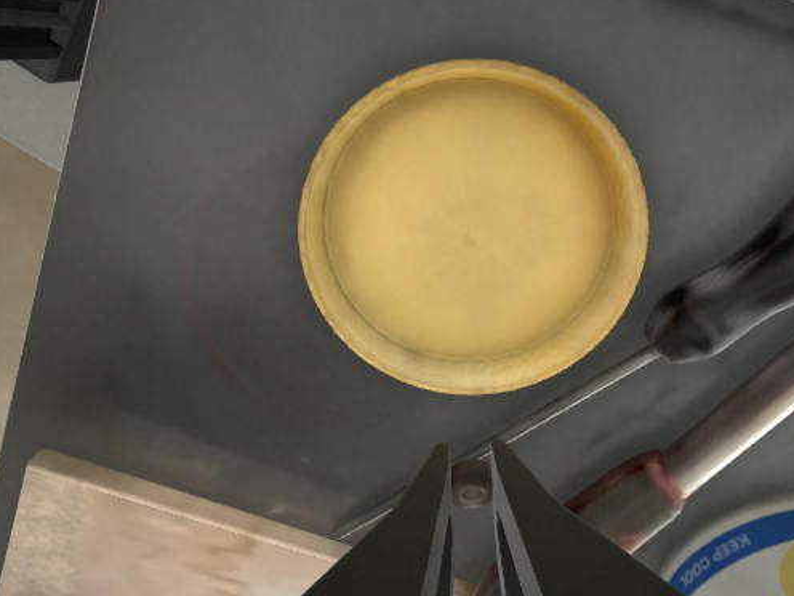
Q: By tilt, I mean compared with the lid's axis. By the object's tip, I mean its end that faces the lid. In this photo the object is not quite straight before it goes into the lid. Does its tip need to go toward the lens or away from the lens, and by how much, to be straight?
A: Away from the lens, 8°
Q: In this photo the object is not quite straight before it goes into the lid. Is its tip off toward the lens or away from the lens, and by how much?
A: Toward the lens, 8°
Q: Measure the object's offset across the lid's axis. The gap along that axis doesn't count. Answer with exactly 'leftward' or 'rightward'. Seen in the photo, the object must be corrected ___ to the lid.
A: rightward
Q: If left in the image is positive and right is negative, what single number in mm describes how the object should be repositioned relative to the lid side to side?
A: -5.3 mm
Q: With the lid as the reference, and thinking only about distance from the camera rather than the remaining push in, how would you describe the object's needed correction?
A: Closer to the camera
